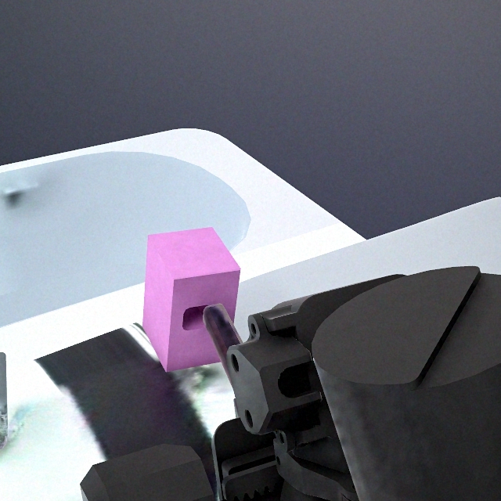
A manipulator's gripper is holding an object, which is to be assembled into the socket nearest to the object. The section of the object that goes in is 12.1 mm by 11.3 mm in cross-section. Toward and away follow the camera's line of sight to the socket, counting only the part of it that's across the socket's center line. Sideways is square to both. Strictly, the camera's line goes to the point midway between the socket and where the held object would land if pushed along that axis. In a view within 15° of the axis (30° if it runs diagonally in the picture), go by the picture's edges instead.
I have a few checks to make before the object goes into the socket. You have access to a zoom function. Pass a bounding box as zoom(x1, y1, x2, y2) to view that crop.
zoom(140, 260, 260, 380)
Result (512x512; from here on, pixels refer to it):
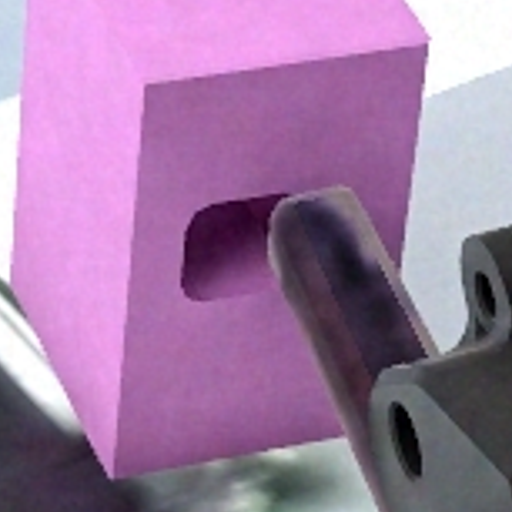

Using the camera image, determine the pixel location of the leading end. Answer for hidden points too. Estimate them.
(306, 215)

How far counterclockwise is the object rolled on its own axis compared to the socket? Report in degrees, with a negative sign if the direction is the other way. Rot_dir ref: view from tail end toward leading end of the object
6

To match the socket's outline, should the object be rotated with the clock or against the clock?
with

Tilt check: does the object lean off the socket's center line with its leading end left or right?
right

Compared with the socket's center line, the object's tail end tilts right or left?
left

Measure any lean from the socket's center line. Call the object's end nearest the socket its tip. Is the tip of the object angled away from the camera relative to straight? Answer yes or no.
no

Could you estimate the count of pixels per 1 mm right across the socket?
8.5

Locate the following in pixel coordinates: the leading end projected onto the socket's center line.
(264, 282)

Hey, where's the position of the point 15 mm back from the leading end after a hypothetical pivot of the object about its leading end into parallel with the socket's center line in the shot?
(353, 293)

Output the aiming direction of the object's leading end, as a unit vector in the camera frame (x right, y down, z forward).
[-0.37, -0.67, 0.65]

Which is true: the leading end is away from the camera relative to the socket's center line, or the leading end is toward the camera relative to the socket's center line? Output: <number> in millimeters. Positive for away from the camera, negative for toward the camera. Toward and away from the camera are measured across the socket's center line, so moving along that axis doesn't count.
-5.7

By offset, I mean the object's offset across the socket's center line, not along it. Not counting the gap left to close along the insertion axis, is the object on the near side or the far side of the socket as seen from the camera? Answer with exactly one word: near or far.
near

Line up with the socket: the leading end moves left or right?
left

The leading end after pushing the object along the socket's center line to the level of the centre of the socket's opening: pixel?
(285, 180)
